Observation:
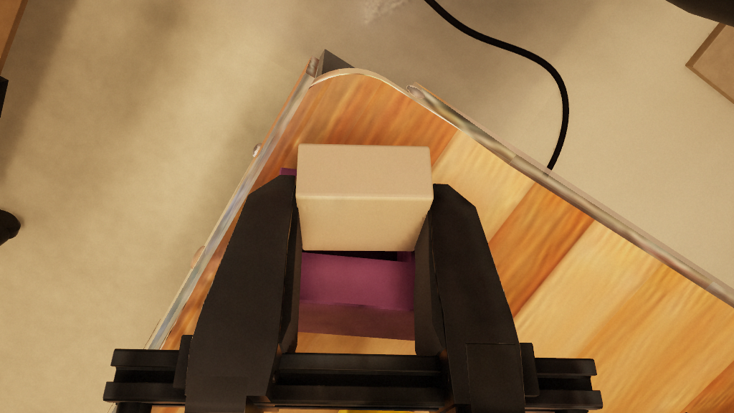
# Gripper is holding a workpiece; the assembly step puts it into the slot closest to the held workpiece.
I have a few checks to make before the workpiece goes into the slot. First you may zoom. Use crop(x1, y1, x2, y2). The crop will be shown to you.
crop(270, 170, 460, 360)
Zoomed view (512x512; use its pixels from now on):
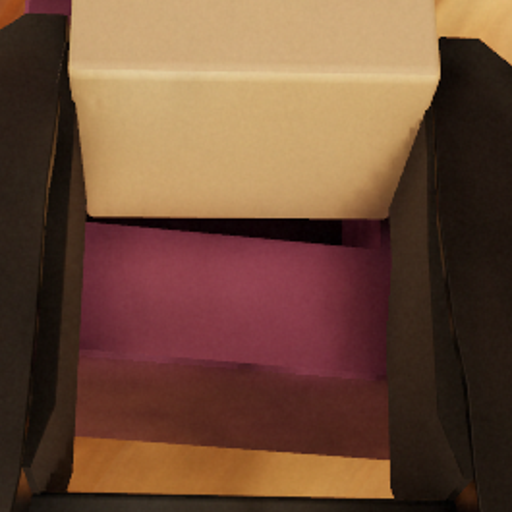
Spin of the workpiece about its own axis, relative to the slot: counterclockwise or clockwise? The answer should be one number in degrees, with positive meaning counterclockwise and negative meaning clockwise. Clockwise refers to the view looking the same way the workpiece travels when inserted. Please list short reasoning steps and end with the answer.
Across its leading end, its midline runs from [89, 154] to [384, 158]
Matched to the slot, that would run from [90, 147] to [384, 164]
So it's rolled about 3° counterclockwise
Answer: 3
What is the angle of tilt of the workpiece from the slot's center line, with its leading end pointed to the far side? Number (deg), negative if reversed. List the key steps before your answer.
If it were straight, the workpiece would be seen about 32° from end-on
It's seen about 24° from end-on
Its back end leans 32 - 24 = 8° to the near side, so its leading end points to the far side
Answer: 8
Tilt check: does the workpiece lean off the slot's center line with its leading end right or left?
Right
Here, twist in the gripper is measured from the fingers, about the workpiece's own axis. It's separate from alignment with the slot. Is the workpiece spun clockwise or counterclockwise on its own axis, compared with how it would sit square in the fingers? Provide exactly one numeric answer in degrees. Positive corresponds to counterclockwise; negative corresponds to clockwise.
1
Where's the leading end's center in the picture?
[238, 156]
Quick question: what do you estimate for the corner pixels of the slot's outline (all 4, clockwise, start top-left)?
[91, 94], [377, 124], [380, 250], [77, 221]
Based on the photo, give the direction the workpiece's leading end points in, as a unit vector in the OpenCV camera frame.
[-0.06, 0.45, 0.89]
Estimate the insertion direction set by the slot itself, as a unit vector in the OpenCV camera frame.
[-0.16, 0.54, 0.83]
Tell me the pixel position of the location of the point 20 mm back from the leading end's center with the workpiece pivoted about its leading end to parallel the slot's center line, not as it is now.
[270, 43]
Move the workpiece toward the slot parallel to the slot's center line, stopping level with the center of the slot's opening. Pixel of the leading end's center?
[234, 169]
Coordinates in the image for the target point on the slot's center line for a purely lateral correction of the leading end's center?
[237, 157]
